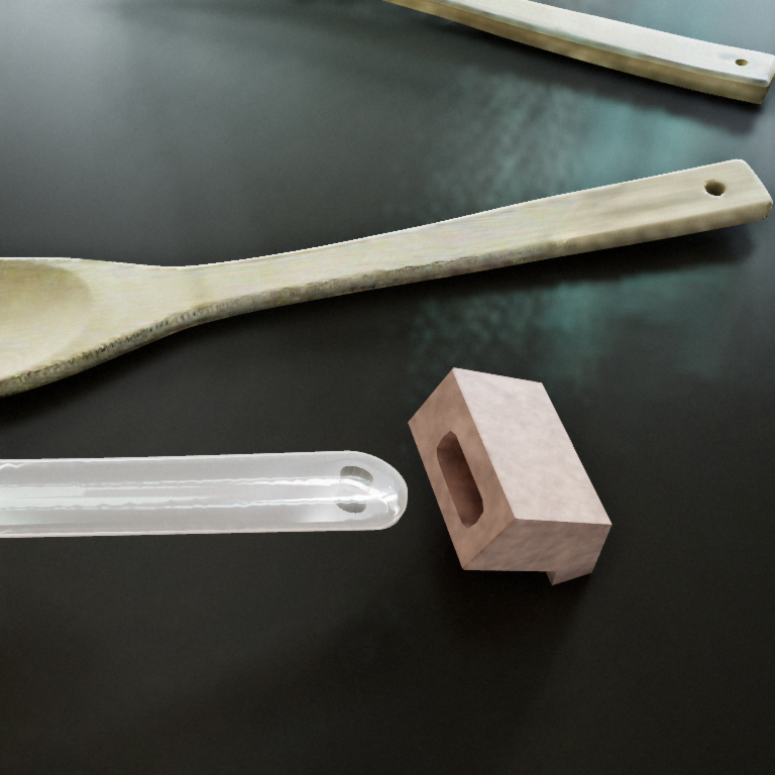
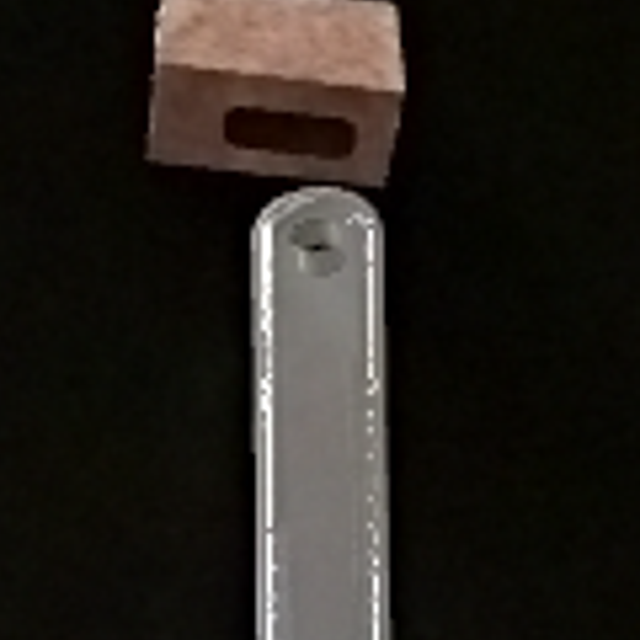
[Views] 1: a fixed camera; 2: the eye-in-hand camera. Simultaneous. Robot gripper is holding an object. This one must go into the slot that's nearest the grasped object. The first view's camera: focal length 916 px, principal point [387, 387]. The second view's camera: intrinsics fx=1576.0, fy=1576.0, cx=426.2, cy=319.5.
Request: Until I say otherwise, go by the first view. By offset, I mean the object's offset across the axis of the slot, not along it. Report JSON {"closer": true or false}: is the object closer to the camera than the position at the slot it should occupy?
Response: {"closer": true}

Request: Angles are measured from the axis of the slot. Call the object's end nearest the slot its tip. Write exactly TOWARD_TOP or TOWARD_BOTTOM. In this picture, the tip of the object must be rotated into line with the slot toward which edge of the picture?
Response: TOWARD_BOTTOM

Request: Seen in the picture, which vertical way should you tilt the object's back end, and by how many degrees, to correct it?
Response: Up, 6°

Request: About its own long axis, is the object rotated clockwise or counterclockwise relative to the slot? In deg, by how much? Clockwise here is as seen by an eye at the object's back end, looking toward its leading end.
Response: Counterclockwise, 17°

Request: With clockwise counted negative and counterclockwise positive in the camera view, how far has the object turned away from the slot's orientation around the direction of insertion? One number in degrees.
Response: +17°

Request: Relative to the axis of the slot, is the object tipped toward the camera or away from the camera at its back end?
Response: Away

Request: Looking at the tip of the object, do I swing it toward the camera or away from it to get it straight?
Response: Away
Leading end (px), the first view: [402, 487]
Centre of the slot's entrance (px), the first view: [458, 478]
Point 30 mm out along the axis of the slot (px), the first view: [350, 469]
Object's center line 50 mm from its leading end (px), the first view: [177, 497]
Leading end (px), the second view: [316, 195]
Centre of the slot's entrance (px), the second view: [290, 133]
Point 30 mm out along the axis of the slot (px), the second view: [292, 239]
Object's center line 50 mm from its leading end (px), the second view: [323, 435]
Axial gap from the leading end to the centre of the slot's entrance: 18 mm
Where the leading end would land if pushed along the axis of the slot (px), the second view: [314, 134]
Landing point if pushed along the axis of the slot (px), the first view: [465, 492]

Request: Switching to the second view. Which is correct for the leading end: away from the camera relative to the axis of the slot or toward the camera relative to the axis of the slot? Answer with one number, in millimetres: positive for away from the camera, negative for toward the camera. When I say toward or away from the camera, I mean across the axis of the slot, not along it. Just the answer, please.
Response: 0
